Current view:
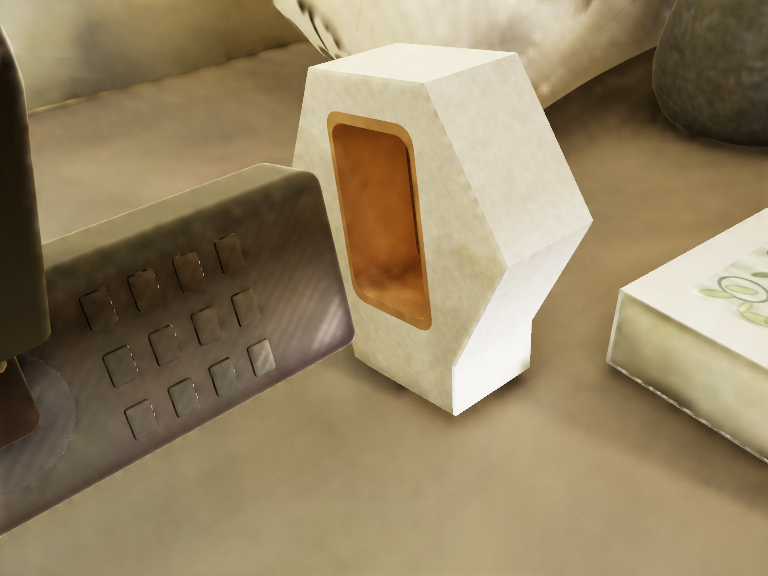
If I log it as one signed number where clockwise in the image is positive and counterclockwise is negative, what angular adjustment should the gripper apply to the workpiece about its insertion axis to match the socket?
5°
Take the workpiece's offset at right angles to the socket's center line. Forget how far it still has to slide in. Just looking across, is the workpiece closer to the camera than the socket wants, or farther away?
farther away
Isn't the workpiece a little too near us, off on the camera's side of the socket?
No
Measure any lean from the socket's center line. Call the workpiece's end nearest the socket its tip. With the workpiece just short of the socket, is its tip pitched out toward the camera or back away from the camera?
Out toward the camera
